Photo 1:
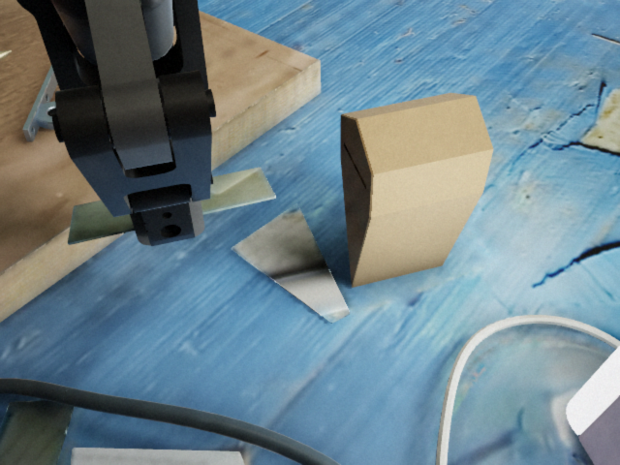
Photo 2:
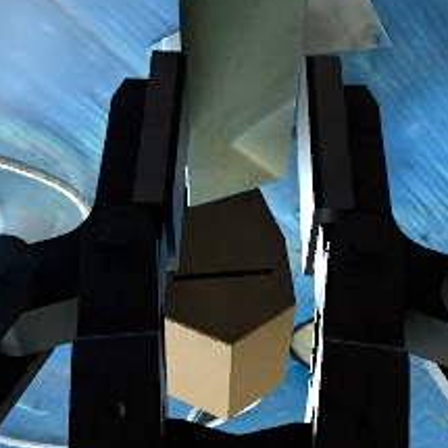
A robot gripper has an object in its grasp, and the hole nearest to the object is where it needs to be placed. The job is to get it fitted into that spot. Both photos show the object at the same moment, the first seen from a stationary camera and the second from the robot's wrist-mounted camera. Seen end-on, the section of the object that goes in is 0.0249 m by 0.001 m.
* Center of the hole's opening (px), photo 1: x=354, y=165
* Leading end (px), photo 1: x=269, y=181
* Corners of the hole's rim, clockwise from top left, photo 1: x=344, y=141, x=366, y=186, x=366, y=189, x=344, y=145
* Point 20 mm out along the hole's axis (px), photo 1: x=301, y=176
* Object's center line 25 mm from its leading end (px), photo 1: x=201, y=196
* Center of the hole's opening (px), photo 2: x=223, y=274
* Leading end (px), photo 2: x=237, y=193
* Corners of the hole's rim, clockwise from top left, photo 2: x=173, y=275, x=272, y=268, x=273, y=274, x=174, y=281
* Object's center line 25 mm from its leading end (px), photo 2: x=240, y=120
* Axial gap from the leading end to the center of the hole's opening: 31.5 mm
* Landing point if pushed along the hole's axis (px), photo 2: x=234, y=266
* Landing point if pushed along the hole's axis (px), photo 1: x=352, y=164
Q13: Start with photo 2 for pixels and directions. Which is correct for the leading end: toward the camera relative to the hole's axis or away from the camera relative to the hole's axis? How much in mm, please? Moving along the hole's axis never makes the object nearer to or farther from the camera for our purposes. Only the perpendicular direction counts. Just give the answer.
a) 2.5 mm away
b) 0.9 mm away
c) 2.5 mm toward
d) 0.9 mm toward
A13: a
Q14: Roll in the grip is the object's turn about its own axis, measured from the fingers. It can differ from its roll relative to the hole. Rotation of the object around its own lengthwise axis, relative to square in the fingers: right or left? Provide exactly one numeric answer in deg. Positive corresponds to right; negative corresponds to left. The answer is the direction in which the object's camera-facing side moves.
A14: 21.0
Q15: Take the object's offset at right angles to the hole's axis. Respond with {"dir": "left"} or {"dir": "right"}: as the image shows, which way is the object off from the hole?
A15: {"dir": "right"}
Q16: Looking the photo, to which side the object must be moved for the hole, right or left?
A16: Left
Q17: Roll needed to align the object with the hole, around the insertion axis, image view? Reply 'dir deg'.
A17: cw 13.8
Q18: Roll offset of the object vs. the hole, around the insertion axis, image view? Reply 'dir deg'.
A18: ccw 13.8
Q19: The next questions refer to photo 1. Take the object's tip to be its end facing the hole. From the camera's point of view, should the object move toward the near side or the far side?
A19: Toward the near side.
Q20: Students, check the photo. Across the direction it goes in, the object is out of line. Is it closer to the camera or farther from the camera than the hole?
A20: Farther
